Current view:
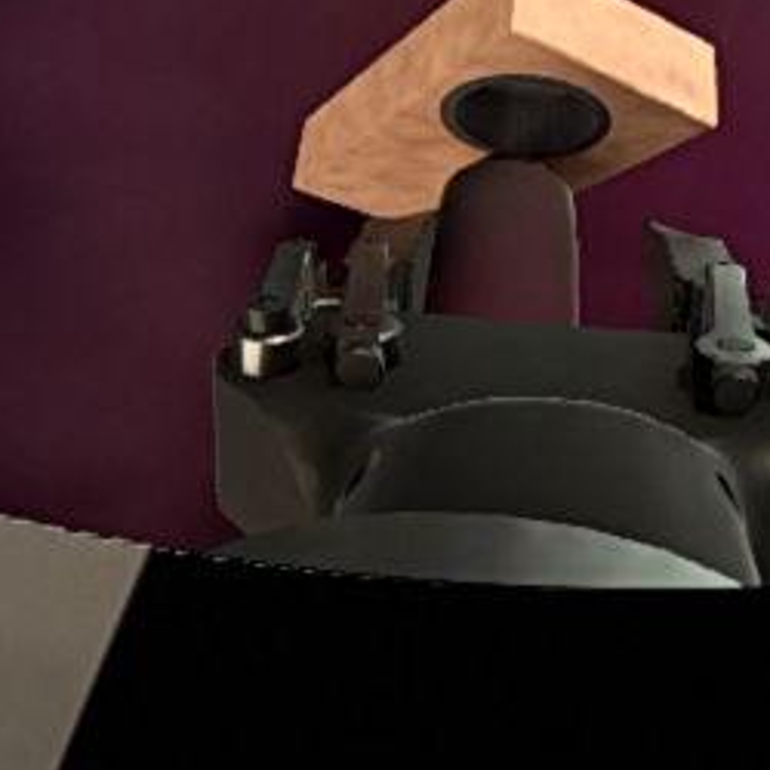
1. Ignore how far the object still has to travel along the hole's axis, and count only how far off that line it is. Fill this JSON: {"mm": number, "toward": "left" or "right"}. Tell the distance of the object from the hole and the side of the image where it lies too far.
{"mm": 2, "toward": "left"}
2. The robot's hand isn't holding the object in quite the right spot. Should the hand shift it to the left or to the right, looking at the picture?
It should shift it to the right.
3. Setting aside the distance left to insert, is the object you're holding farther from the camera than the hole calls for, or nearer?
Farther
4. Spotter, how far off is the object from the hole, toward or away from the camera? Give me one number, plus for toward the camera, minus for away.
-16 mm
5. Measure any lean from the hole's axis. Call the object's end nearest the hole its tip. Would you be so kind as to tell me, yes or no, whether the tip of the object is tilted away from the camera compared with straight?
Yes
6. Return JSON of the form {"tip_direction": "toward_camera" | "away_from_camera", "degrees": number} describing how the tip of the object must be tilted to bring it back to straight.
{"tip_direction": "toward_camera", "degrees": 13}
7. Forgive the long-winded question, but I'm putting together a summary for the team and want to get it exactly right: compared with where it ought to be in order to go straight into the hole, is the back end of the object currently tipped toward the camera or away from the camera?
Toward
